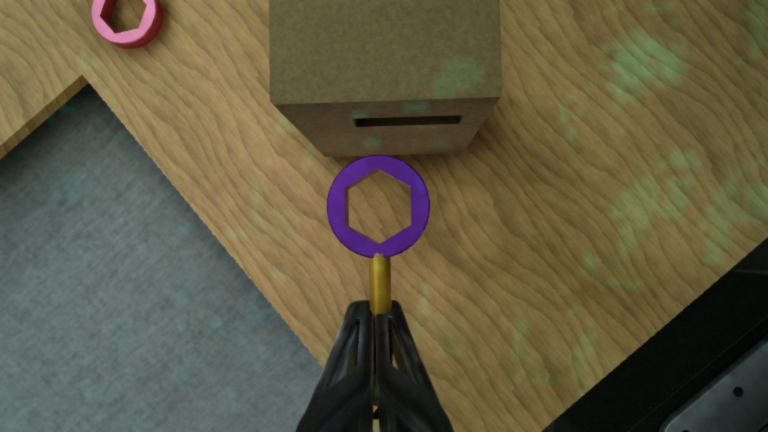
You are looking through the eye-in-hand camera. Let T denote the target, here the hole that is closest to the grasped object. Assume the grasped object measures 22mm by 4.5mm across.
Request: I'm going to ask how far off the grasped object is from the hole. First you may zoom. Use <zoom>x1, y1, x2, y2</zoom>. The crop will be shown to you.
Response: <zoom>220, 50, 570, 400</zoom>
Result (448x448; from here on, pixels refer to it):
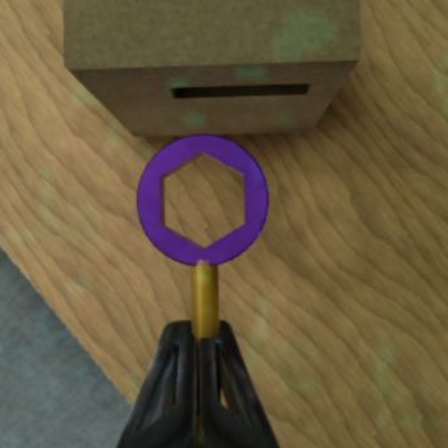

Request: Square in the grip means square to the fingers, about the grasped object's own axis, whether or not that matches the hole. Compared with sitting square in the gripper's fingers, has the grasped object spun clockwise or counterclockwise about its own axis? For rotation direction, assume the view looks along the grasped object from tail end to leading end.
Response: counterclockwise

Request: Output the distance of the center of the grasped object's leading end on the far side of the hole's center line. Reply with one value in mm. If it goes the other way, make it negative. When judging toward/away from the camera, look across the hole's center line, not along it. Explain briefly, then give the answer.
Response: Leading end at (202, 135), hole at (240, 91)
Gap along the axis ≈ 8.8 mm
Pushed straight in, it lands at (201, 84)
Its miss has a component of 8.2 px toward the camera
Scale that way ≈ 1.58 px/mm
Offset = 8.2 / 1.58 = 5.2 mm
Answer: -5.2

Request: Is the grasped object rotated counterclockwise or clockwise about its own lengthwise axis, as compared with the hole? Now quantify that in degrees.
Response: counterclockwise, 3°

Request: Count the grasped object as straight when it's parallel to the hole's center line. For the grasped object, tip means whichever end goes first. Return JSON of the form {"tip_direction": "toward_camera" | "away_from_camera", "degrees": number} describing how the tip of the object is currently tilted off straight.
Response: {"tip_direction": "toward_camera", "degrees": 2}

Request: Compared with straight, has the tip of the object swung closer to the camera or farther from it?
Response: closer

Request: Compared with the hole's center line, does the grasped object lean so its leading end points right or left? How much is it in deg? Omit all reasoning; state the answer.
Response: 0°

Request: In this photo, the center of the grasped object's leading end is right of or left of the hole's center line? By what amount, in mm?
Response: left, 6.7 mm

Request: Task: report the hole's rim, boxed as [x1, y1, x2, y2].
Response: [169, 83, 312, 98]

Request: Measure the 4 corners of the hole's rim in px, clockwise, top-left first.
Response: (169, 87), (312, 83), (306, 94), (173, 98)

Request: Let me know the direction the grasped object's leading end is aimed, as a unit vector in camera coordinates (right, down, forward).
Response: [-0.01, -1.00, 0.02]

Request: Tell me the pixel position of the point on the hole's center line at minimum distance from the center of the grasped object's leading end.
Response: (241, 140)

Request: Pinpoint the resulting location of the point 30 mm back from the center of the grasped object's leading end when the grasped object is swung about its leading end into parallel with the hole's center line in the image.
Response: (205, 314)
